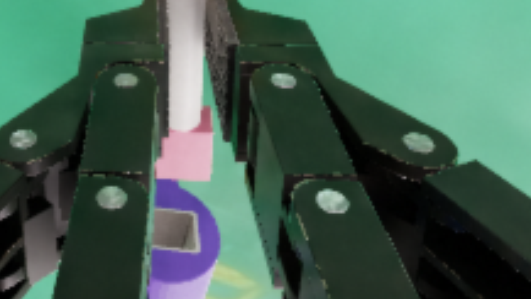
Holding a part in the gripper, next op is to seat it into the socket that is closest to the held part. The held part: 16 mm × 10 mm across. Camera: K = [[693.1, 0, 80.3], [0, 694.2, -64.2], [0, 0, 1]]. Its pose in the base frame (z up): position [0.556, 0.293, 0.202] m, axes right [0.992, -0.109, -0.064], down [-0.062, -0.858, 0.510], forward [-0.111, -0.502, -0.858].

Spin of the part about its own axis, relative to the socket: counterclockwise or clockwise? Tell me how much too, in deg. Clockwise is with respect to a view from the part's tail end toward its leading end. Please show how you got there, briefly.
Across its leading end, its midline runs from (149, 164) to (209, 167)
Matched to the socket, that would run from (149, 166) to (209, 166)
So it's rolled about 3° clockwise
So: 3 deg clockwise
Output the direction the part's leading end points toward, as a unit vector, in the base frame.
[-0.06, -1.00, 0.02]
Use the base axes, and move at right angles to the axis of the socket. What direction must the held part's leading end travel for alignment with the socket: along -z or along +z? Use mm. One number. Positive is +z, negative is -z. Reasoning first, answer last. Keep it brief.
Move right ≈ 0.0 mm, along [0.95, -0.20, 0.25]
Move to the far side ≈ 2.3 mm, along [0.24, -0.05, -0.97]
z: 0.0 × 0.25 + 2.3 × -0.97 = -2.2 mm
So: -2.2
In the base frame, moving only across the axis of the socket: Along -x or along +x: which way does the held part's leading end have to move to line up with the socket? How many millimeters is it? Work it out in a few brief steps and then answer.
Move right ≈ 0.0 mm, along [0.95, -0.20, 0.25]
Move to the far side ≈ 2.3 mm, along [0.24, -0.05, -0.97]
x: 0.0 × 0.95 + 2.3 × 0.24 = 0.6 mm
So: 0.6 mm +x
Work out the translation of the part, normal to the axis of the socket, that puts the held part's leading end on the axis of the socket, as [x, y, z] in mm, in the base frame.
[0.5, -0.1, -2.2]
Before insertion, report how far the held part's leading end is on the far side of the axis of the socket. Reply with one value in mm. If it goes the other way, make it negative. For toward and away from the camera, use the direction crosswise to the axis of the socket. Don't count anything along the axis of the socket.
-2.3
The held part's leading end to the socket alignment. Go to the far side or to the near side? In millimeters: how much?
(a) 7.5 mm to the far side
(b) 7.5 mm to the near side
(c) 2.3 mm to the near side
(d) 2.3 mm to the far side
d
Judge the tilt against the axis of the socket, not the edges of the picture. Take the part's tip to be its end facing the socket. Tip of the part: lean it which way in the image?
Left
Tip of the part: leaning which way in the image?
Right
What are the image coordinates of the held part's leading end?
(179, 166)
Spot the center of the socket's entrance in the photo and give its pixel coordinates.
(163, 228)
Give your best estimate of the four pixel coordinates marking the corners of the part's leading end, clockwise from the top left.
(149, 150), (208, 153), (210, 182), (149, 179)
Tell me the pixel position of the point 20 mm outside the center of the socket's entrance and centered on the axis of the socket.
(175, 182)
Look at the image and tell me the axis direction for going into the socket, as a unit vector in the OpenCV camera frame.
[-0.10, 0.85, 0.51]
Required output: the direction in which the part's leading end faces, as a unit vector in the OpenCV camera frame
[0.05, 0.87, 0.49]
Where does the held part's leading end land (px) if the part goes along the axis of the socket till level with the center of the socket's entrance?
(162, 234)
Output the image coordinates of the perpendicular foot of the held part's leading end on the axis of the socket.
(180, 160)
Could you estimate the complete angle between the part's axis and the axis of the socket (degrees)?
9
